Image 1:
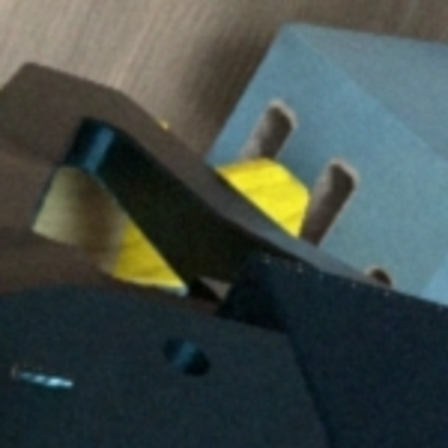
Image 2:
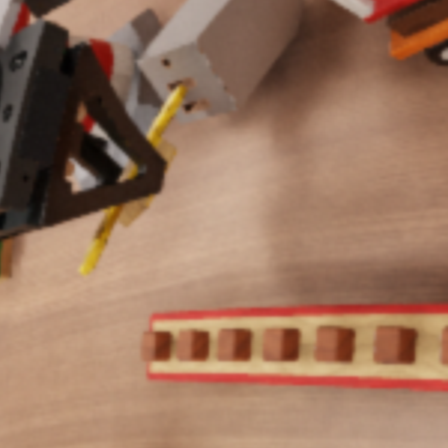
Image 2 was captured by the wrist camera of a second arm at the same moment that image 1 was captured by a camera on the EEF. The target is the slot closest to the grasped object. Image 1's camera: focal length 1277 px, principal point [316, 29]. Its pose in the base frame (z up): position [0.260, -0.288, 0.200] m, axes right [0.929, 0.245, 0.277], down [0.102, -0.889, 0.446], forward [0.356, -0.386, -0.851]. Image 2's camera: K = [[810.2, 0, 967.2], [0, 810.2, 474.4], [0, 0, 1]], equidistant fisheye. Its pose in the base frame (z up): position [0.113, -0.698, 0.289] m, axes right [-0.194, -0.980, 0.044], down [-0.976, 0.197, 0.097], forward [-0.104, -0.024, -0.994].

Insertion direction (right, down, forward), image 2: [0.05, -0.91, 0.40]
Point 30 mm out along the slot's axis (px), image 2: [147, 133]
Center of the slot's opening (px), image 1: [311, 224]
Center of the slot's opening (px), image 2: [181, 85]
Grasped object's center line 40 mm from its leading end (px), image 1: [85, 233]
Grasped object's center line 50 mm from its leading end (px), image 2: [130, 178]
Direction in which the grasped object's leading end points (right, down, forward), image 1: [0.65, 0.09, 0.76]
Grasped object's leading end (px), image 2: [180, 91]
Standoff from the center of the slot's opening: 2.8 mm

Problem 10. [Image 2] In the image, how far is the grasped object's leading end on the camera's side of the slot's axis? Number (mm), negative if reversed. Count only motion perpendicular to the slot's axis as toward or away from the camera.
0.4

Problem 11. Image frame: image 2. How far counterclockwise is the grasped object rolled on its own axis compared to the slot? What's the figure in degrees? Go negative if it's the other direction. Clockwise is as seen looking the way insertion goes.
18

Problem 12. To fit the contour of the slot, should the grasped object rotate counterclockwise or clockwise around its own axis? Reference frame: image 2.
Clockwise

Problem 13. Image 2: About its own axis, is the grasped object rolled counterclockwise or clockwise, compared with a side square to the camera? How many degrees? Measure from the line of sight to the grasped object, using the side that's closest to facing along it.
Hard to tell from this view: somewhere between 33° clockwise and 2° clockwise. A closer look or another angle would help.
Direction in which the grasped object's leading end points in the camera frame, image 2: [0.02, -0.94, 0.34]
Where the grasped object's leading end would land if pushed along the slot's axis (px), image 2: [183, 87]

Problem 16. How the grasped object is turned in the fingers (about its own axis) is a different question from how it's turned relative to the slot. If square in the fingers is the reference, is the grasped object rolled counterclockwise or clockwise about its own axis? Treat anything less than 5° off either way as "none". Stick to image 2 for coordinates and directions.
Counterclockwise
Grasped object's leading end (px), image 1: [292, 224]

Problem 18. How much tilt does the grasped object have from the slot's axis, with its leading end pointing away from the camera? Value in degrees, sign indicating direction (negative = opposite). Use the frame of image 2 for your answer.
0

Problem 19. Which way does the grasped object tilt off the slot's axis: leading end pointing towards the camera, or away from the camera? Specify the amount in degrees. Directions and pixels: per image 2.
0°
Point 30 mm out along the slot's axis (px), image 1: [179, 234]

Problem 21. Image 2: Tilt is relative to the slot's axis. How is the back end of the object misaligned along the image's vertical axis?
Tilted down
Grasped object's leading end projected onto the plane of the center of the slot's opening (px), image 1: [302, 224]
